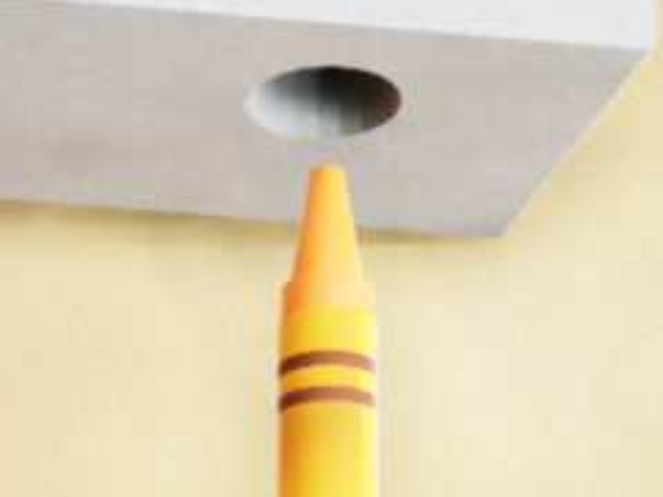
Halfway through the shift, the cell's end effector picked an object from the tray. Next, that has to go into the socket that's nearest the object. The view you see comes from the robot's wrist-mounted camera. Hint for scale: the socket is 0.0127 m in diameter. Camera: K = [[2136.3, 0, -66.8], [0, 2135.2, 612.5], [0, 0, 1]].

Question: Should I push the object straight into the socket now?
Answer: Yes. It's lined up and straight, so push it straight in.
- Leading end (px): (326, 167)
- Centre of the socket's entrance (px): (323, 103)
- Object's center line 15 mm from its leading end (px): (326, 336)
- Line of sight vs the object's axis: 65°
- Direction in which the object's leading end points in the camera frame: [0.04, -0.97, 0.23]
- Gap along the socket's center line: 5.1 mm
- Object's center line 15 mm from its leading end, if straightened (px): (324, 335)
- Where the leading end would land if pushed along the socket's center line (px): (327, 112)
